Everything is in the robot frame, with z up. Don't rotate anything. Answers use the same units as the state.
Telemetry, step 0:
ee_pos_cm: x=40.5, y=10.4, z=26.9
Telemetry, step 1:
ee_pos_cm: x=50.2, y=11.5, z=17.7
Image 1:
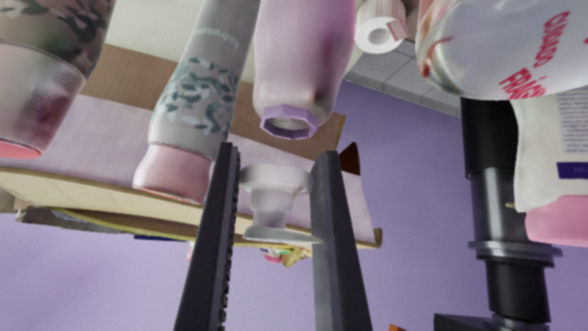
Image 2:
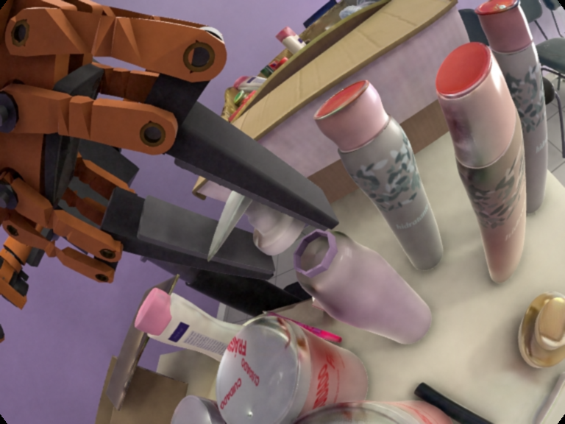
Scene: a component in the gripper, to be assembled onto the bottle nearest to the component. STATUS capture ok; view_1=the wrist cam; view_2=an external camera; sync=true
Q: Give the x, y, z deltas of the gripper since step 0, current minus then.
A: x=9.7, y=1.1, z=-9.2
